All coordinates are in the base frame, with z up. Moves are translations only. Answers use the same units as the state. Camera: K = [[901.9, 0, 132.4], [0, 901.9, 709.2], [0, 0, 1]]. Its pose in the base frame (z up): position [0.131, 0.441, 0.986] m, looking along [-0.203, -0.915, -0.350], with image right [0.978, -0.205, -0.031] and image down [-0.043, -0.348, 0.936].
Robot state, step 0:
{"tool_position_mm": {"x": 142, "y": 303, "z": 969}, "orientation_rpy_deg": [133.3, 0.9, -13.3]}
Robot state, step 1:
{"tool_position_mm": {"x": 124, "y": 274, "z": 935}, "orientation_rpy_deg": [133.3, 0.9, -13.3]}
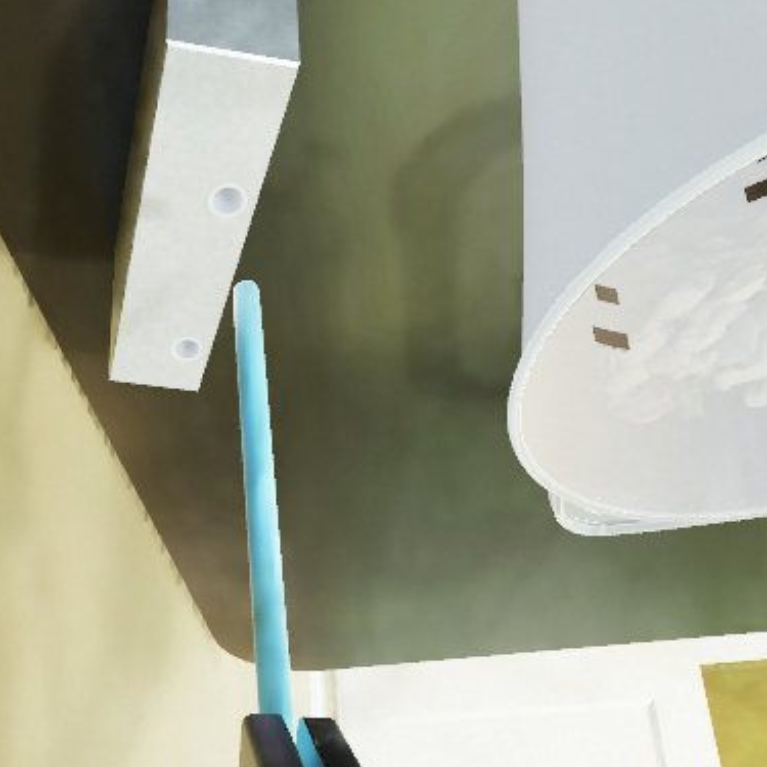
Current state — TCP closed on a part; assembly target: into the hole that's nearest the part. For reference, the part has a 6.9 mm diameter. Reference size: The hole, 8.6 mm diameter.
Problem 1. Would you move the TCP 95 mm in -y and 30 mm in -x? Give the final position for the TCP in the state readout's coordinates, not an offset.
{"x": 94, "y": 179, "z": 935}

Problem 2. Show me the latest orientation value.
[133.3, 0.9, -13.3]
